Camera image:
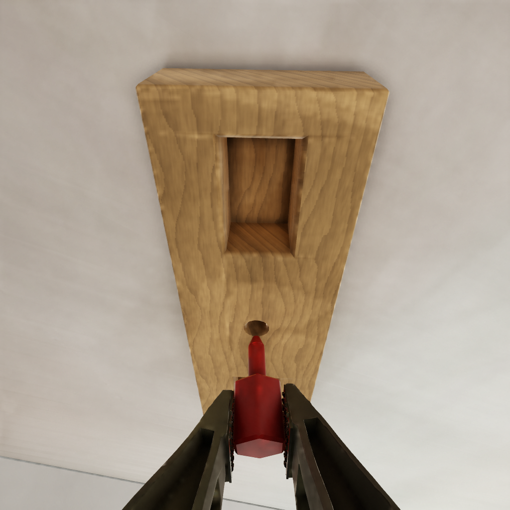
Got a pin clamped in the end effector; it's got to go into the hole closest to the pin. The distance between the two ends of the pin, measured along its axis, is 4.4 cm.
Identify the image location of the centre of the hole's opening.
(256, 328)

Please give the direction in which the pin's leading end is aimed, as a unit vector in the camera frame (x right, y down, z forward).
[-0.02, -0.63, 0.77]

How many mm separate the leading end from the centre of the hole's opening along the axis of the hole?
2 mm

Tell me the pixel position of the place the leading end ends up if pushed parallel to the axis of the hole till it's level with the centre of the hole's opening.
(256, 332)

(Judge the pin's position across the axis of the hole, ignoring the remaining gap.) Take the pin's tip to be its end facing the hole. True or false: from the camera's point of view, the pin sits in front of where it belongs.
False

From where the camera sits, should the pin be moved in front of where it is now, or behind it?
in front

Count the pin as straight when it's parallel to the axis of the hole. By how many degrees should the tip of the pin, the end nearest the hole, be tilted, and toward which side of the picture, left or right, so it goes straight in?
3° to the right
